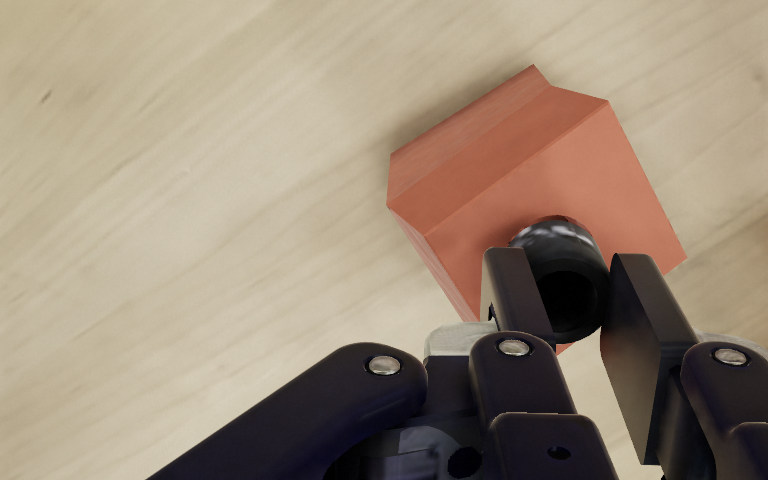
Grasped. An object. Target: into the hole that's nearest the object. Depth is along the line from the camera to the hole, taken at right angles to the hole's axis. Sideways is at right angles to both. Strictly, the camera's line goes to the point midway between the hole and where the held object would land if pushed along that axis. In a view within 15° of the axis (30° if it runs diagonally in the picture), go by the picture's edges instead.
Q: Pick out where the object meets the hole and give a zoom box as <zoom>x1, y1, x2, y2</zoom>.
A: <zoom>430, 150, 680, 400</zoom>
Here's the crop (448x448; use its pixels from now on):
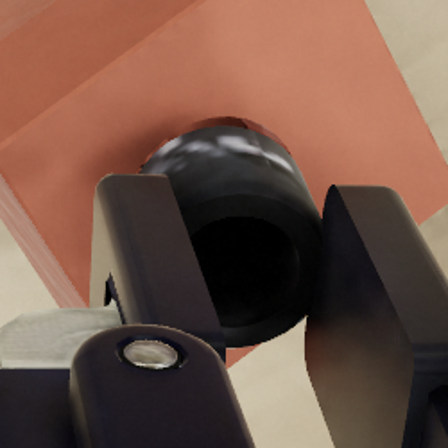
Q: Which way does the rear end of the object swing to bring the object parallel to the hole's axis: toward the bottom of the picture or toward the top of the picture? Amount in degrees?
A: up, 16.1°
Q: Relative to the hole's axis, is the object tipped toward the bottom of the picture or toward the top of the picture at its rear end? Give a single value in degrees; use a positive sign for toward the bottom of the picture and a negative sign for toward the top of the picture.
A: 16.1
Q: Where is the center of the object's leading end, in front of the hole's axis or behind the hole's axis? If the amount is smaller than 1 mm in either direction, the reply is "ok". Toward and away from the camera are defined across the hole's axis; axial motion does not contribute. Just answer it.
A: in front
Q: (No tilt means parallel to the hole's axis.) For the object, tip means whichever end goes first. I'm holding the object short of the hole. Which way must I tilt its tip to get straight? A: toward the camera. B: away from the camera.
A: A
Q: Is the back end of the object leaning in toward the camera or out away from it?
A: toward
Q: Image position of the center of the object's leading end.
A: [217, 207]
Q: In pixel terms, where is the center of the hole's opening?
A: [212, 211]
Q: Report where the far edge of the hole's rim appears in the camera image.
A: [281, 256]
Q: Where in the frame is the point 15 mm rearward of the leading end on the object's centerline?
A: [234, 265]
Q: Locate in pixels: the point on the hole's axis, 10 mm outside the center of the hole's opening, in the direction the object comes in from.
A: [252, 237]
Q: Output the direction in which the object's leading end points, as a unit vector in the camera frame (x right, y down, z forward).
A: [0.05, -0.39, 0.92]
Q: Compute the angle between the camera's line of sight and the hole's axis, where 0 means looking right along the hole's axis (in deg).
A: 33.0°
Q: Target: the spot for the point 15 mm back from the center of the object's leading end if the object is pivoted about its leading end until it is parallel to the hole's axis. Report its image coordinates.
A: [282, 250]
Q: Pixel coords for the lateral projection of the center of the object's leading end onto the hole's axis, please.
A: [240, 229]
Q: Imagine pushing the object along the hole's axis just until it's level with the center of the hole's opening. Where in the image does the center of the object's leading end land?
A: [190, 189]
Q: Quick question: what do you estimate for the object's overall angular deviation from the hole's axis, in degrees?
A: 20.6°
